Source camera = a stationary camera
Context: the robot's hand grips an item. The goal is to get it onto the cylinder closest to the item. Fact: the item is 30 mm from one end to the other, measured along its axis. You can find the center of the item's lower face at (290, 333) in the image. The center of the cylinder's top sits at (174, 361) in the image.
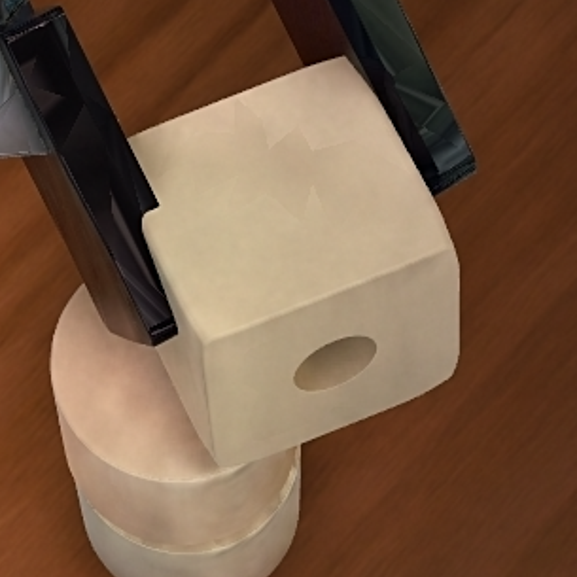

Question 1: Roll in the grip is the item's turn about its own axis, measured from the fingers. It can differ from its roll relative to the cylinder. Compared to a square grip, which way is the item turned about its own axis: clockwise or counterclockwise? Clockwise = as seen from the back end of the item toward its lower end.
clockwise
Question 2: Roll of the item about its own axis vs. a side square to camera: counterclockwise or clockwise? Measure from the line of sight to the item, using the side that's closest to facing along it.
counterclockwise
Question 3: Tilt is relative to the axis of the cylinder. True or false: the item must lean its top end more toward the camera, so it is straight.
True
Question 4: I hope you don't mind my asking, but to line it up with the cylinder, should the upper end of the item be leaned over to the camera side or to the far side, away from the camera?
Camera side
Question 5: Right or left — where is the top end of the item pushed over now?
It is pushed over to the left.
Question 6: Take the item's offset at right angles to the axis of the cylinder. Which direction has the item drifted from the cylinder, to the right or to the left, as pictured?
It has drifted to the right.
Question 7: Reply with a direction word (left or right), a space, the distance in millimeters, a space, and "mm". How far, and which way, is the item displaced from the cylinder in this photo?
right 13.2 mm
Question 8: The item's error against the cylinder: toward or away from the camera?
Away
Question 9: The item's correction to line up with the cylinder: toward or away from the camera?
Toward
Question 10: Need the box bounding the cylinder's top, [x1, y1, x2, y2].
[50, 243, 299, 481]
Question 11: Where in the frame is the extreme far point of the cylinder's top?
(176, 242)
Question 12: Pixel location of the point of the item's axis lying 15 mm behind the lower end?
(284, 264)
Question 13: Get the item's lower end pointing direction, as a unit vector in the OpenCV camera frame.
[0.10, 0.53, 0.84]
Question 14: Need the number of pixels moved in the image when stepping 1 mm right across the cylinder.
8.6
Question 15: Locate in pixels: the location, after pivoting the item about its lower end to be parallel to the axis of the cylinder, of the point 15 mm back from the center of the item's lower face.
(292, 292)
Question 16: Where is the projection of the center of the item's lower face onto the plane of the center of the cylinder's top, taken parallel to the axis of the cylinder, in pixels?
(288, 350)
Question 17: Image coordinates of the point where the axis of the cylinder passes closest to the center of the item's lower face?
(173, 345)
